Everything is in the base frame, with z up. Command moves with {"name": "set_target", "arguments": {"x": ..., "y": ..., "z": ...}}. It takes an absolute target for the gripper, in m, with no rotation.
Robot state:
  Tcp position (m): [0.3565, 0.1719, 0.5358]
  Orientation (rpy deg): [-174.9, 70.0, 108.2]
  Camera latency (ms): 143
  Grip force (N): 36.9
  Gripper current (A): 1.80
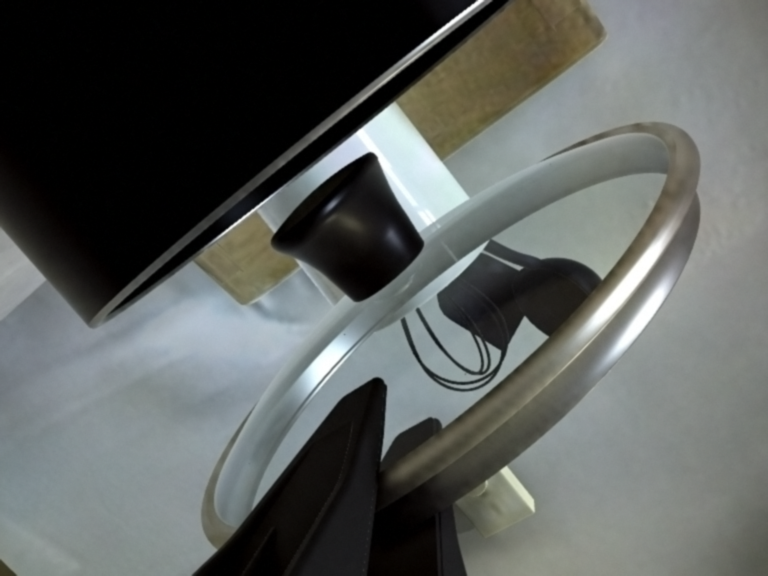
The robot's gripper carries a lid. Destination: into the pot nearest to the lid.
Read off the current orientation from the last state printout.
[-174.9, 70.0, 108.2]

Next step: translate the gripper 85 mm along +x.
{"name": "set_target", "arguments": {"x": 0.4415, "y": 0.1719, "z": 0.5358}}
